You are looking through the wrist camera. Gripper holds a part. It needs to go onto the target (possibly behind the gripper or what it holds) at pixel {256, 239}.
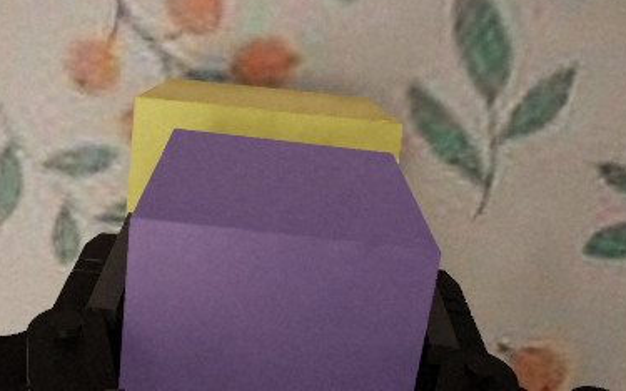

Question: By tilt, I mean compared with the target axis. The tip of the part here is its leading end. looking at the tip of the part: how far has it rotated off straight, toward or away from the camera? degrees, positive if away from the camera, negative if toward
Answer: -9°
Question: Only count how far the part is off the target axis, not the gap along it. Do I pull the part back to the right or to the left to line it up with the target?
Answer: left
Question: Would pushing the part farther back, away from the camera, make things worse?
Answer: No
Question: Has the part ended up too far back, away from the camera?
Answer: No
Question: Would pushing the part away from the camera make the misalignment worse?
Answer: No
